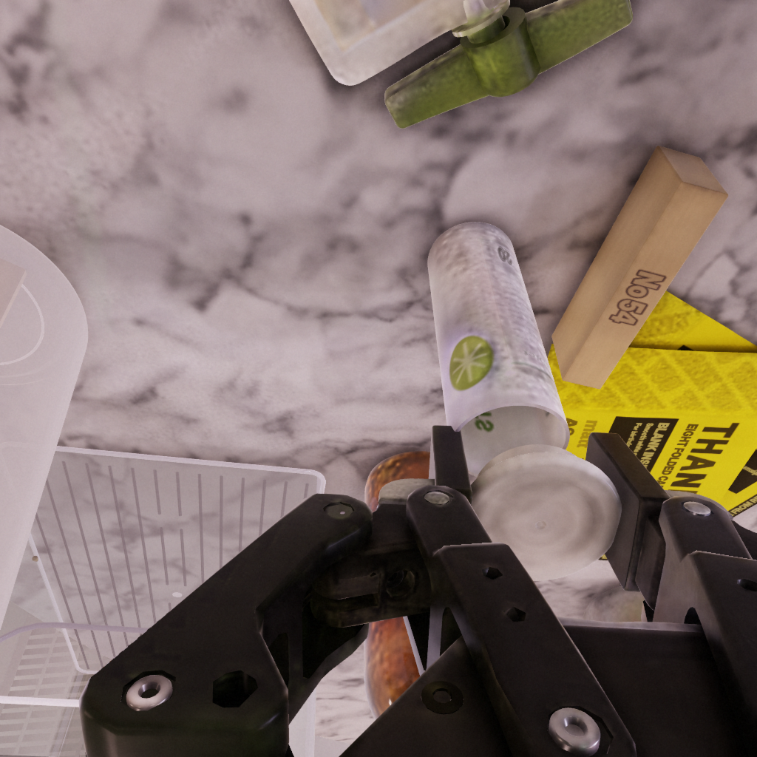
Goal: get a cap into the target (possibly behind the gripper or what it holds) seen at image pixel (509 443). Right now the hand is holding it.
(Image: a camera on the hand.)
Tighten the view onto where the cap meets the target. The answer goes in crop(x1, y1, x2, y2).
crop(380, 280, 660, 560)
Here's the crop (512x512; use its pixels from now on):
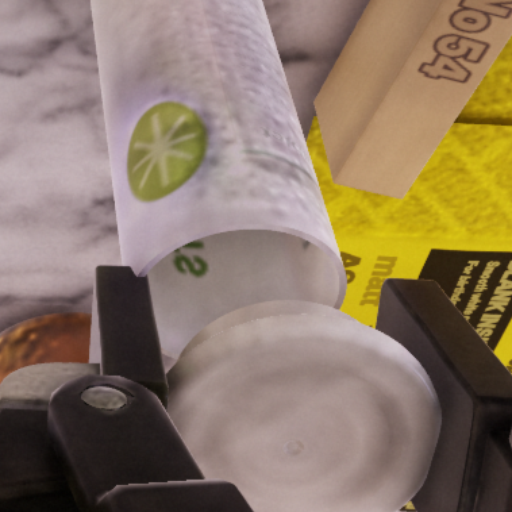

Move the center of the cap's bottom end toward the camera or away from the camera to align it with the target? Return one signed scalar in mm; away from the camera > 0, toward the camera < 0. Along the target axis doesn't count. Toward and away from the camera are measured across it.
0

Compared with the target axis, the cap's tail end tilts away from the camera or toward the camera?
Toward

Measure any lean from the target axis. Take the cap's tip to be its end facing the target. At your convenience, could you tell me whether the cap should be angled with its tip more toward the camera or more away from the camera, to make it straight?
Toward
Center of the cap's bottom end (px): [278, 388]
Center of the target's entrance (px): [236, 298]
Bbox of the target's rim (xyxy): [135, 228, 338, 361]
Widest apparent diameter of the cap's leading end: 220 px
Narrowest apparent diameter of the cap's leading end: 167 px
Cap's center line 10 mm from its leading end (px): [291, 442]
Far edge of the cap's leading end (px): [295, 467]
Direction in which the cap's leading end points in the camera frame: [0.04, -0.50, 0.87]
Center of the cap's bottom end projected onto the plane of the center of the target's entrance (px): [256, 292]
